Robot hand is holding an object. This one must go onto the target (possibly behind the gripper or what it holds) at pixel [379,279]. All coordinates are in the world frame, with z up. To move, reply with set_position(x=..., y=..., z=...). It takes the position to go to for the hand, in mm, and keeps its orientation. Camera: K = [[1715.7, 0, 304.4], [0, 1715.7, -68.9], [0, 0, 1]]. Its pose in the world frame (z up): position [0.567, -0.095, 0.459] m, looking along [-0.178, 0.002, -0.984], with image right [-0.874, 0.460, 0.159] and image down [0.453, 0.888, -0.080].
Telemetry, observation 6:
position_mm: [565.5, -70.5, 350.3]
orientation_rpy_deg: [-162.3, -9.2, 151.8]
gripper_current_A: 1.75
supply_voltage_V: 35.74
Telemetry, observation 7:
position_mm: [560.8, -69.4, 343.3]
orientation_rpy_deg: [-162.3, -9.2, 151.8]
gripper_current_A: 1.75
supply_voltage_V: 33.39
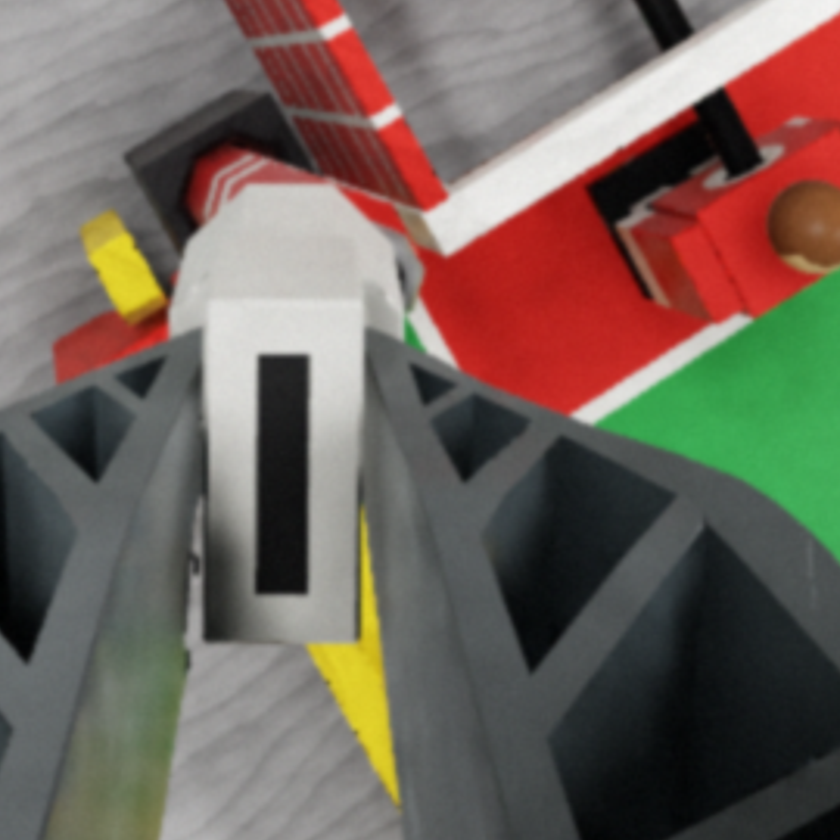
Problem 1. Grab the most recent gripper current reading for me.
1.75 A
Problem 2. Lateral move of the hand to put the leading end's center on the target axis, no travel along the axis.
set_position(x=554.1, y=-65.8, z=343.3)
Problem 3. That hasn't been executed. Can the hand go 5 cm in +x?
set_position(x=610.8, y=-69.4, z=343.3)
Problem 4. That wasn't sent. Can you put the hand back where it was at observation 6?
set_position(x=565.5, y=-70.5, z=350.3)
